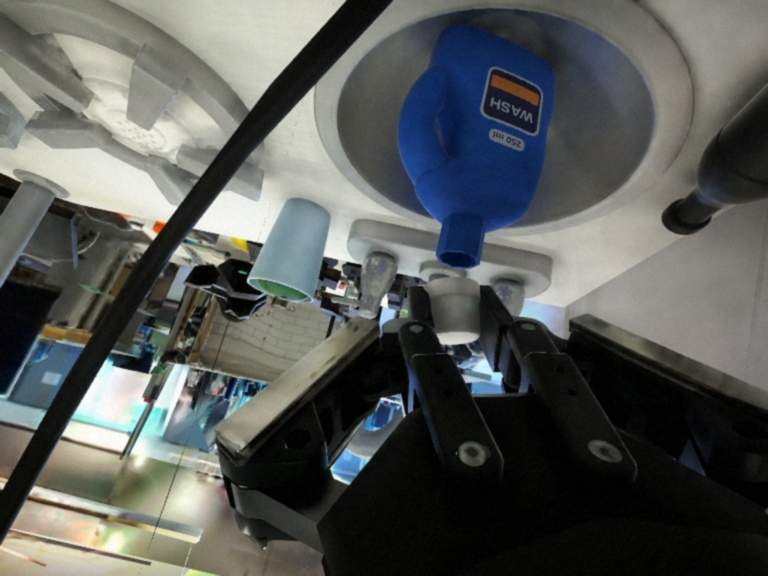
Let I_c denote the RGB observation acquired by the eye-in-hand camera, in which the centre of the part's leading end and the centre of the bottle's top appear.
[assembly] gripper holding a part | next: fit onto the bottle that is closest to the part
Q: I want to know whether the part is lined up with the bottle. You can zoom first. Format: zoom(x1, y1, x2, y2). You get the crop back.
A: zoom(380, 210, 510, 340)
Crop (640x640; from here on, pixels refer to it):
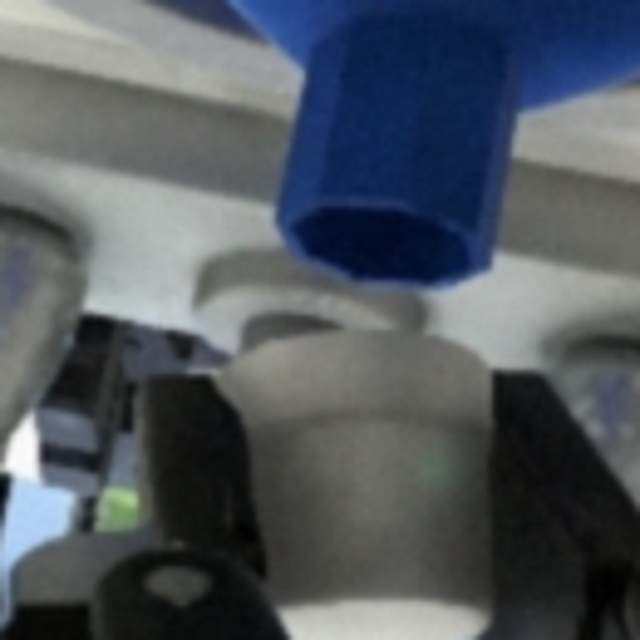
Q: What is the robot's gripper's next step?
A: Tilt the part's rear end 14° left and 4° away from the camera, pivoting on its leading end. Then push it straight on.
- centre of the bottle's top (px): [381, 246]
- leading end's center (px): [347, 385]
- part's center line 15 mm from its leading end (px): [359, 544]
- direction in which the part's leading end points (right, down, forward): [0.00, -0.92, 0.39]
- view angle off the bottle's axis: 66°
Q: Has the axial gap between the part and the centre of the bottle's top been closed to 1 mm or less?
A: no
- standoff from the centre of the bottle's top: 14.2 mm
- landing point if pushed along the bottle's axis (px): [374, 243]
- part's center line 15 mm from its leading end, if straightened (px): [316, 544]
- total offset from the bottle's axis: 0.7 mm
